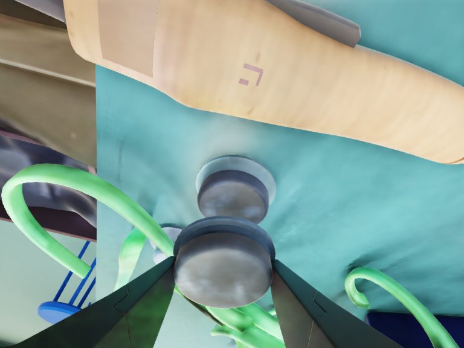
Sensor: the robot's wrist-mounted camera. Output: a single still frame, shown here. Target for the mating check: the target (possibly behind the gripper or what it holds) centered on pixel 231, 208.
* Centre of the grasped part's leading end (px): (224,252)
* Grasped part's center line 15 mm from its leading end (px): (223,276)
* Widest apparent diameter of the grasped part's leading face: 100 px
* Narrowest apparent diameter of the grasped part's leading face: 68 px
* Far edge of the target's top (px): (228,230)
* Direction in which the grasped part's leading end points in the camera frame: [0.02, -0.53, 0.85]
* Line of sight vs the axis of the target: 48°
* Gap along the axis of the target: 29 mm
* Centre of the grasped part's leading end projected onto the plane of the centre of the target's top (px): (231,213)
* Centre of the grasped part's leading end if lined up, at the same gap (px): (224,248)

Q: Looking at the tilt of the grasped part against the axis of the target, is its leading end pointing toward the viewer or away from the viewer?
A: Away

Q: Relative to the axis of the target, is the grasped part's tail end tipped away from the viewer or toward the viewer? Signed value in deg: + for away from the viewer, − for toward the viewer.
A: -8

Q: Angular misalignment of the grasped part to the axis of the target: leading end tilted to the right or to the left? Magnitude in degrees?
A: Left, 5°

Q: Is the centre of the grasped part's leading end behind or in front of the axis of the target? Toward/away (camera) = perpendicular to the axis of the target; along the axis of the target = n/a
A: Behind

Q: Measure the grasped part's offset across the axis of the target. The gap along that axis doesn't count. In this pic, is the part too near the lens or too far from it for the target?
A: Too far
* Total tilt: 10°
